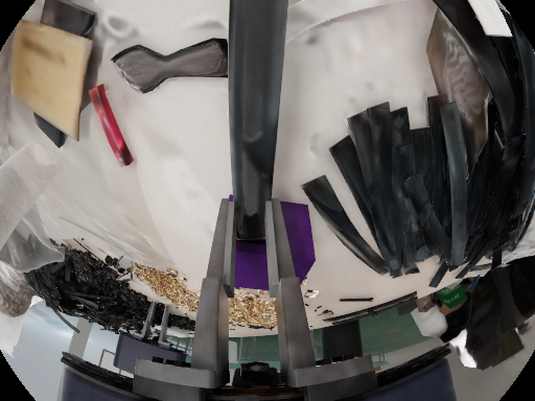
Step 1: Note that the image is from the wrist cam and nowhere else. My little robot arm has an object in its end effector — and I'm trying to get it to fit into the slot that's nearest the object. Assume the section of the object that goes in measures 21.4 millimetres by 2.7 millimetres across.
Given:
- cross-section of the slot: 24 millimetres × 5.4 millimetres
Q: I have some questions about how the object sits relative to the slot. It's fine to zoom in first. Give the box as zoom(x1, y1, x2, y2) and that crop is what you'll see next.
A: zoom(190, 130, 310, 250)
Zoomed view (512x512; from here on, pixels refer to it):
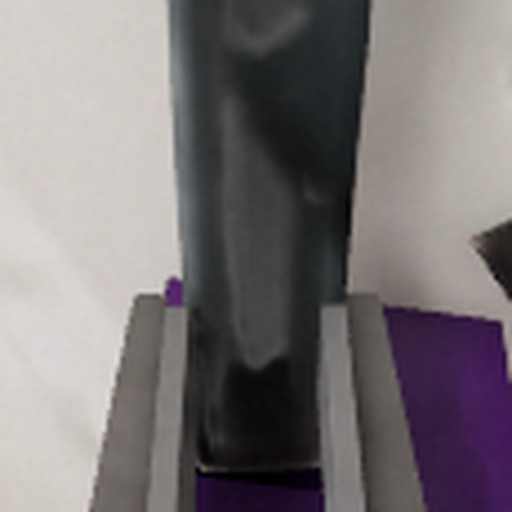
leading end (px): (263, 463)
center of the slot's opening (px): (261, 471)
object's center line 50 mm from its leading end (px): (266, 212)
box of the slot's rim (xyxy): [187, 450, 335, 491]
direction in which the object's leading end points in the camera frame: [-0.06, 0.73, 0.68]
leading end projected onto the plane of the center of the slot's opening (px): (263, 468)
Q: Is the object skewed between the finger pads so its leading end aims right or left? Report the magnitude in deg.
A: left, 1°
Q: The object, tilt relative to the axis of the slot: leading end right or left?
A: right
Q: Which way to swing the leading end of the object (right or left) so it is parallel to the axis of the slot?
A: left
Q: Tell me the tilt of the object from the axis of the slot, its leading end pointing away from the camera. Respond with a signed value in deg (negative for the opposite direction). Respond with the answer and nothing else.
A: 1
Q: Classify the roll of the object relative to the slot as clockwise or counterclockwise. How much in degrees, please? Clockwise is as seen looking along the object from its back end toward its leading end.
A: counterclockwise, 7°
